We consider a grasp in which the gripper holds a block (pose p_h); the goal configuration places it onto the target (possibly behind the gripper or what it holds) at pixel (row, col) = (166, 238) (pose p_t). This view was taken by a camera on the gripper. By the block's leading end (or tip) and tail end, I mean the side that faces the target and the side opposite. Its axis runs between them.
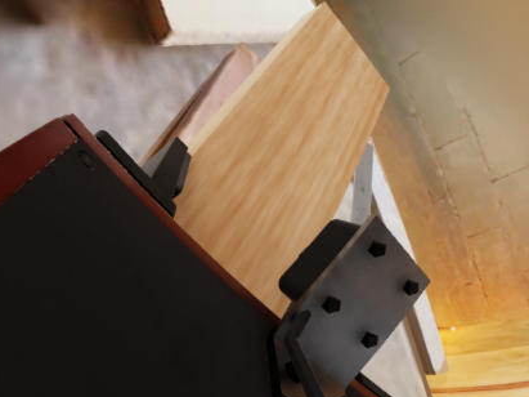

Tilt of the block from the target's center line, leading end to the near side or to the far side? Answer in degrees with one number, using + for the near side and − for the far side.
-1
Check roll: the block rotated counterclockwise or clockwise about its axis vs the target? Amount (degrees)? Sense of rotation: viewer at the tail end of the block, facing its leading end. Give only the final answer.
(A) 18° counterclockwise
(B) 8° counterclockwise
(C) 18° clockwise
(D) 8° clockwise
D
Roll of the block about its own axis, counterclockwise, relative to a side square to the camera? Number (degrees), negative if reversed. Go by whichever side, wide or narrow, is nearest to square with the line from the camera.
26
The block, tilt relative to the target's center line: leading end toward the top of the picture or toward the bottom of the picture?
up
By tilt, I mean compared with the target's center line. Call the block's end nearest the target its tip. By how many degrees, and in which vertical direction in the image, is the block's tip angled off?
4° up
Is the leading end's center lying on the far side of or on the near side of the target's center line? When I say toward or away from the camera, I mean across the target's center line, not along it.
near side
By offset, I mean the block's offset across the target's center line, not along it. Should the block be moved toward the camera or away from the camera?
away from the camera
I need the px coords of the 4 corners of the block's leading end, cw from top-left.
(301, 17), (365, 100), (223, 359), (95, 248)
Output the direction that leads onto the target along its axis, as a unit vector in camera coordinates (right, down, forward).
[-0.58, 0.43, 0.69]
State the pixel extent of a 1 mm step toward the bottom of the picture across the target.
1.7
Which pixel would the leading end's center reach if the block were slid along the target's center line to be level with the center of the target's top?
(235, 173)
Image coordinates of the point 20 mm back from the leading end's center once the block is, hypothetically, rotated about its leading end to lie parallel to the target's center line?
(298, 140)
